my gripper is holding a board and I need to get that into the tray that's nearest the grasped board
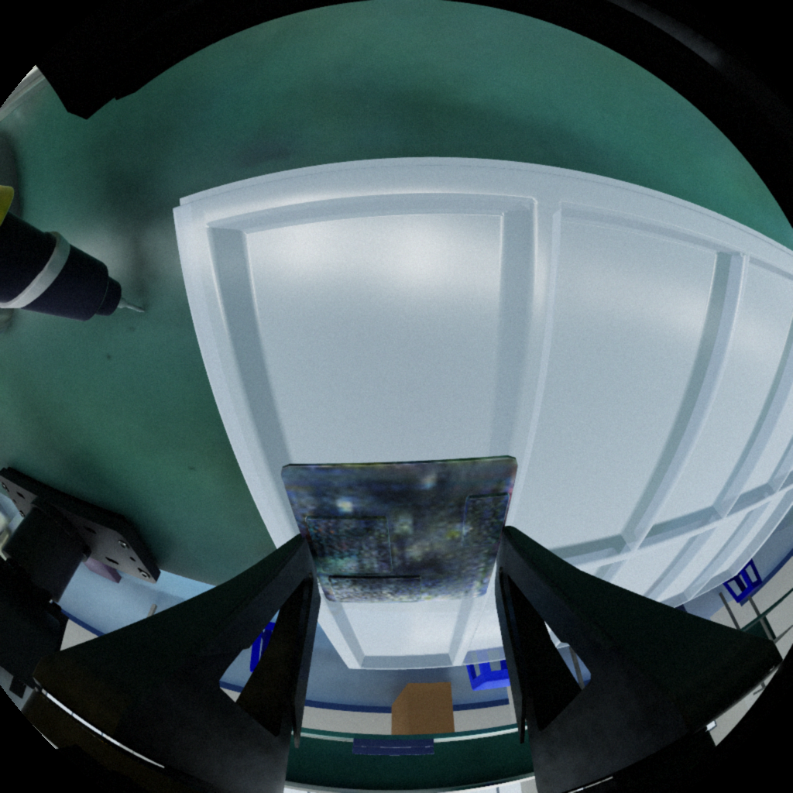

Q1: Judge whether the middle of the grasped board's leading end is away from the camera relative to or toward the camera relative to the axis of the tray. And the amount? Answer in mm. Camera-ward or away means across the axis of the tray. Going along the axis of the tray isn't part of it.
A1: away, 4.1 mm
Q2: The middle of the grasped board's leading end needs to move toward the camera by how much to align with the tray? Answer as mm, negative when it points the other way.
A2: 4.1
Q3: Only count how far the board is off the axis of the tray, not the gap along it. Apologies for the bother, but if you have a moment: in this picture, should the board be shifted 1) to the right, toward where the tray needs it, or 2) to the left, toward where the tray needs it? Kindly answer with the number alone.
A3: 2
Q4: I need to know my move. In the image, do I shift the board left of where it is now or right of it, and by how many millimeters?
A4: Left of it, 5.4 mm
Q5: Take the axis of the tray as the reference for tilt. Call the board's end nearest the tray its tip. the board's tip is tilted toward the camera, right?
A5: no
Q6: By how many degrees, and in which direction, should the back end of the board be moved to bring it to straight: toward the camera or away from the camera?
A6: 3°, away from the camera
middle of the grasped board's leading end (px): (403, 548)
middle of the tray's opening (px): (386, 471)
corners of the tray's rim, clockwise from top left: (207, 226), (535, 201), (480, 583), (316, 587)
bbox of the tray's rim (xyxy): [207, 201, 535, 587]
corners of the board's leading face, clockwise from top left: (278, 462), (519, 453), (485, 594), (327, 599)
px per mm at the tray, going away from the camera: 2.1
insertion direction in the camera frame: [0.00, -0.49, 0.87]
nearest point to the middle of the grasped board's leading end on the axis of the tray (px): (384, 540)
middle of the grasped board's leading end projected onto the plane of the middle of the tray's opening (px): (401, 480)
